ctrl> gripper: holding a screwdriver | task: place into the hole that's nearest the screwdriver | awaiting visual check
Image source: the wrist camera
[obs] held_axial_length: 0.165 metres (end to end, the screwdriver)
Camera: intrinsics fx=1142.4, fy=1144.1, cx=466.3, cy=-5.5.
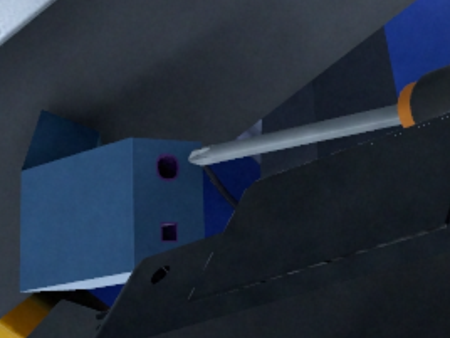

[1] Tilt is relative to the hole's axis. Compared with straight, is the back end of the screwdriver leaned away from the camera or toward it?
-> Toward the camera

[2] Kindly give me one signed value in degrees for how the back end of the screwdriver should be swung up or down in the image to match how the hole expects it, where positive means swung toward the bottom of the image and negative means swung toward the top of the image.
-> -2°

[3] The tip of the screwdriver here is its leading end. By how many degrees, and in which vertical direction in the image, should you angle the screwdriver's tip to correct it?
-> 2° down

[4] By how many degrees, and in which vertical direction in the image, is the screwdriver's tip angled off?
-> 2° up
